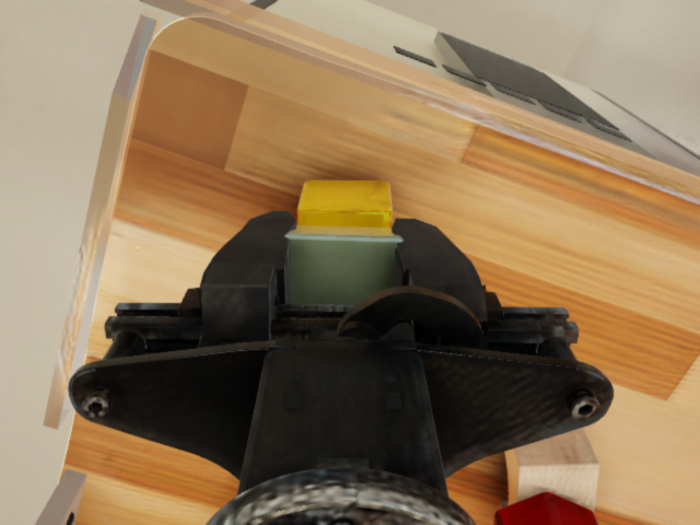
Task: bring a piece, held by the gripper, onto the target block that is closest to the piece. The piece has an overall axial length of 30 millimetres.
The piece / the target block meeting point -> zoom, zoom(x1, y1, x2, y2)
zoom(210, 150, 450, 390)
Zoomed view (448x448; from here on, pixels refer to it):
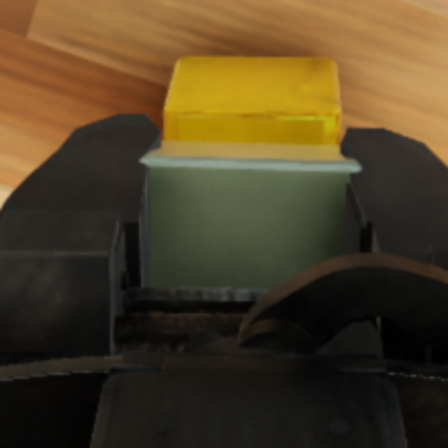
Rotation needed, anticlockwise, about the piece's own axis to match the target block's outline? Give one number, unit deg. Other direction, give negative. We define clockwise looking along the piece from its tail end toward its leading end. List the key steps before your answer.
Across its leading end, its midline runs from (155, 233) to (344, 239)
Matched to the target block, that would run from (155, 235) to (345, 237)
So it's rolled about 1° clockwise
=> 1
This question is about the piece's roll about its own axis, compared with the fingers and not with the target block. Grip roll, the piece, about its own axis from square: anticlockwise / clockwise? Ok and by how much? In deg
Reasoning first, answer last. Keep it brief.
Across its leading end, its midline runs from (155, 233) to (344, 239)
Square in the fingers, that would run from (155, 235) to (345, 237)
So it's rolled about 1° clockwise
=> Clockwise, 1°
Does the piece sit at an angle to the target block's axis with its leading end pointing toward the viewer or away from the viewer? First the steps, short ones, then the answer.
Leading end at (250, 236)
30 mm back along its center line: (245, 270)
If it were straight, that would be at (243, 337)
The difference has a component of 61.4 px toward the viewer
At about 6.52 px/mm, that's 61.4 / 6.52 = 9.4 mm
Its tail end leans asin(9.4 / 30) = 18° that way, so its leading end points away from the viewer
=> Away
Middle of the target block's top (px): (251, 195)
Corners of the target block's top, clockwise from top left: (164, 111), (339, 113), (333, 275), (169, 272)
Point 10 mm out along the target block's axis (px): (249, 221)
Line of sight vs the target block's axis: 25°
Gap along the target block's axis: 14.8 mm
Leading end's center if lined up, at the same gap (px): (248, 235)
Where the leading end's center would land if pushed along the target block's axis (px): (253, 196)
